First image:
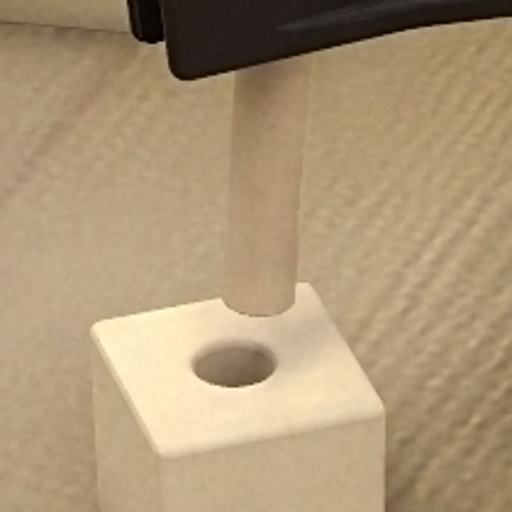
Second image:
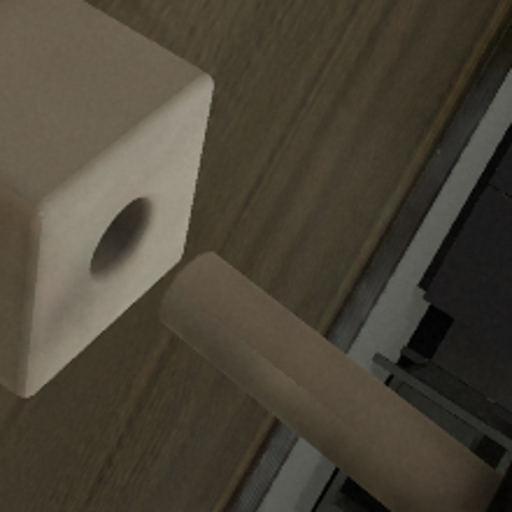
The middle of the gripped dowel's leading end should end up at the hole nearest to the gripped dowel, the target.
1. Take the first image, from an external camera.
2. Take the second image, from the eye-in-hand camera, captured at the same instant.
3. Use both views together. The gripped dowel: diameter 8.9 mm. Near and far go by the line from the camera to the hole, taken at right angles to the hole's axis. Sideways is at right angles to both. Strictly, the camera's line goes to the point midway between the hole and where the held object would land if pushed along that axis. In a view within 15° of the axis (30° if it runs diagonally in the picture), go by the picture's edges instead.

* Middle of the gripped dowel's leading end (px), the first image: (257, 299)
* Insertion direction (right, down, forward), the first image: [0.03, 0.83, 0.56]
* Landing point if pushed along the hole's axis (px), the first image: (259, 368)
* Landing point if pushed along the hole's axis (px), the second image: (112, 236)
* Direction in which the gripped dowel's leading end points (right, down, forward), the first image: [-0.05, 0.85, 0.52]
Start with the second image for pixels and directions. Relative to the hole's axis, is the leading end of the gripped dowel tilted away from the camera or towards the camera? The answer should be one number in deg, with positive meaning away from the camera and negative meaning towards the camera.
2
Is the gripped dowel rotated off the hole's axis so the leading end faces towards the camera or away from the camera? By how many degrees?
Away, 2°
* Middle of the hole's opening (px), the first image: (234, 360)
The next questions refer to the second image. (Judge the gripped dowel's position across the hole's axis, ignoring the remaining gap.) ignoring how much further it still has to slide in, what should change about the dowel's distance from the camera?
make it farther
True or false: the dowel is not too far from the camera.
True
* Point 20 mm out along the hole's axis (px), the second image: (275, 342)
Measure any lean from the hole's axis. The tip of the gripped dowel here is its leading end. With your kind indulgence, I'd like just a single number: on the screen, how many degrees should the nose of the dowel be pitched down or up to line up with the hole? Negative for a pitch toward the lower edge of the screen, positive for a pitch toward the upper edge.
-4°
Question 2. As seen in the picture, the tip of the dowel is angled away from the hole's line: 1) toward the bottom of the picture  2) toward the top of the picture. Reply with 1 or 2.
2
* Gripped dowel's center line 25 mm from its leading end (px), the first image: (270, 112)
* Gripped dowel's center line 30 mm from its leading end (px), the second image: (424, 475)
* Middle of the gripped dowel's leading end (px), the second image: (185, 285)
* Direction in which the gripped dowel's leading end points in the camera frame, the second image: [-0.73, -0.52, 0.44]
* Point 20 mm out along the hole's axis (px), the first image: (230, 218)
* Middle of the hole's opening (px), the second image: (123, 240)
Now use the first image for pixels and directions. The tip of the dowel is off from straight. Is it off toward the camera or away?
toward
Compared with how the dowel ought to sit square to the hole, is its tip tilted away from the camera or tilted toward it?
Toward it
